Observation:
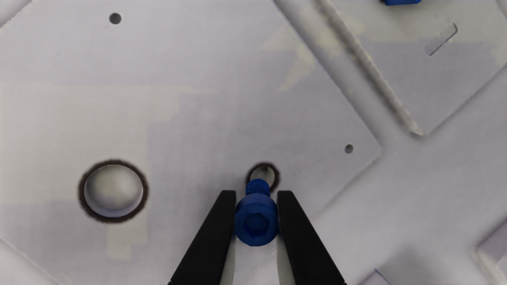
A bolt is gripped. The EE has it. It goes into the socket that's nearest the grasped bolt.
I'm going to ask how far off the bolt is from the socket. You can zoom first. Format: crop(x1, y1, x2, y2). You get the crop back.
crop(210, 150, 330, 270)
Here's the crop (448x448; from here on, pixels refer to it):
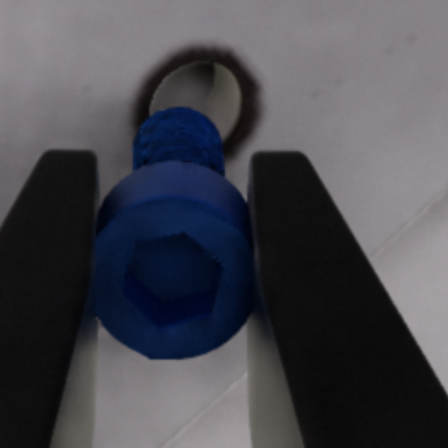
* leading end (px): [177, 148]
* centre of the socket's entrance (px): [197, 111]
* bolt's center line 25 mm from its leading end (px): [174, 262]
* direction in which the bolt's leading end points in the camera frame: [0.02, -0.23, 0.97]
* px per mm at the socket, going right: 10.5
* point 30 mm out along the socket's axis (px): [303, 236]
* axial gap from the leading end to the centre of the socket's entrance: 8 mm
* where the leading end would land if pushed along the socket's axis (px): [156, 119]
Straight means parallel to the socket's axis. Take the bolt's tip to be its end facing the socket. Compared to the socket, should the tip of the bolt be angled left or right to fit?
Left.
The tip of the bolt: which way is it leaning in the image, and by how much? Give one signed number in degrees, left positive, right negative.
-15.3°
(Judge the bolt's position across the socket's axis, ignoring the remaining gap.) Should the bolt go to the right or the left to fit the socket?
It should go to the right.
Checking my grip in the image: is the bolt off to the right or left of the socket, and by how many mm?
Left, 4 mm
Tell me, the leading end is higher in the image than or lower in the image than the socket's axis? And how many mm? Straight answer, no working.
0 mm
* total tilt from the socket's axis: 15.4 deg
